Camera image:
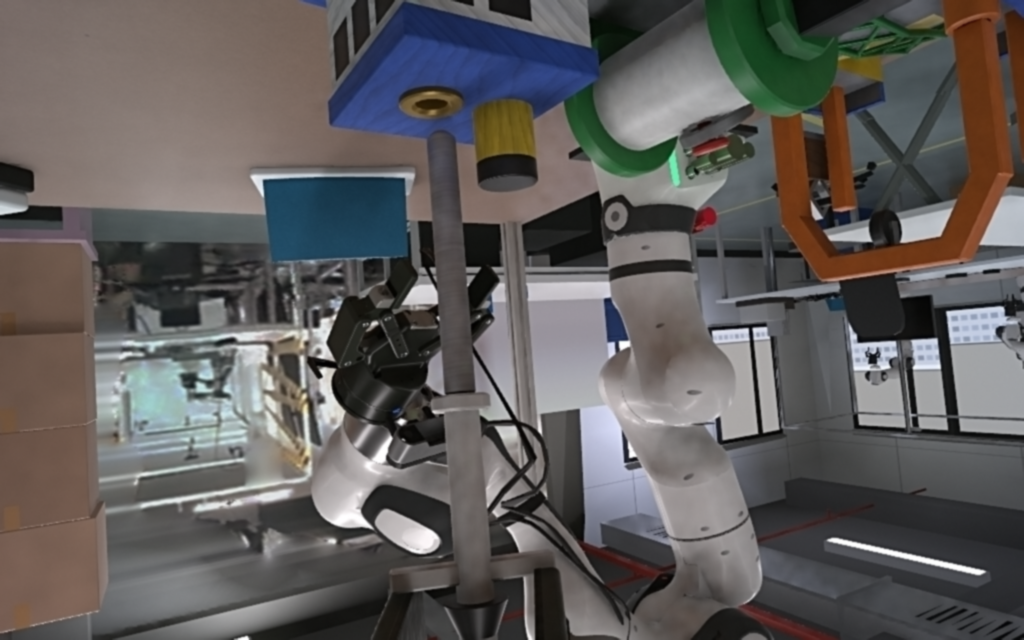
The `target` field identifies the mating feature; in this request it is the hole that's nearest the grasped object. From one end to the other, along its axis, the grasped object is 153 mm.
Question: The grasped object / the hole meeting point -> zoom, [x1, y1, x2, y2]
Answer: [330, 60, 510, 240]
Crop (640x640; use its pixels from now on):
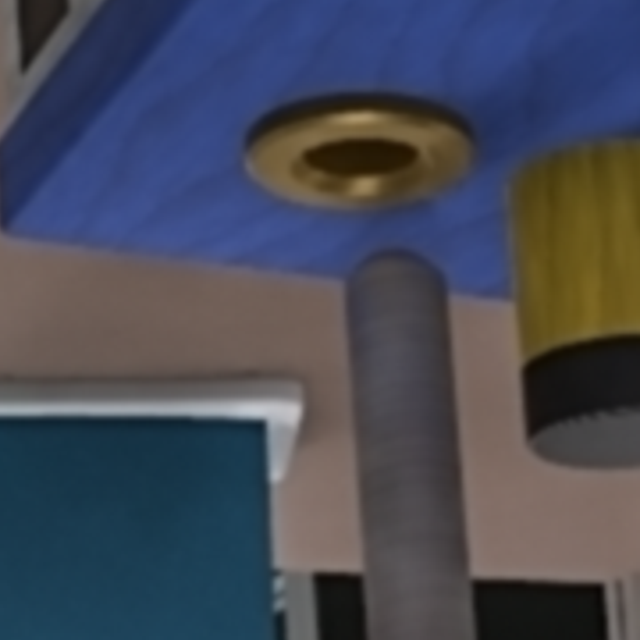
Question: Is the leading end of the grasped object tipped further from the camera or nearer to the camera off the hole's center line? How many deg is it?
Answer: further, 7°
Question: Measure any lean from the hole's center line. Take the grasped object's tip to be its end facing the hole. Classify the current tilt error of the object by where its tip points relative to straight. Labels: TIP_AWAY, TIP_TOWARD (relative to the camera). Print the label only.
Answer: TIP_AWAY
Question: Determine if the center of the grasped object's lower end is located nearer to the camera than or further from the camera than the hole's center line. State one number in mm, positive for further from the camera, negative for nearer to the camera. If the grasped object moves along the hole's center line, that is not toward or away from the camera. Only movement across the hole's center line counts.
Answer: +8
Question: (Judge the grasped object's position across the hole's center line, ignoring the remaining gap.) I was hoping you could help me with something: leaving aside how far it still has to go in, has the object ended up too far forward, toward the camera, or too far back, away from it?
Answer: back
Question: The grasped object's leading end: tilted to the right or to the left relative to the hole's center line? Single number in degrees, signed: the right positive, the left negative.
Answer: 0
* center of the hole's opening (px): [361, 167]
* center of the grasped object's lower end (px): [393, 261]
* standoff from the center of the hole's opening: 4 mm
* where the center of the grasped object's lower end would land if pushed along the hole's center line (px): [389, 205]
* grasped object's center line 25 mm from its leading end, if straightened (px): [417, 580]
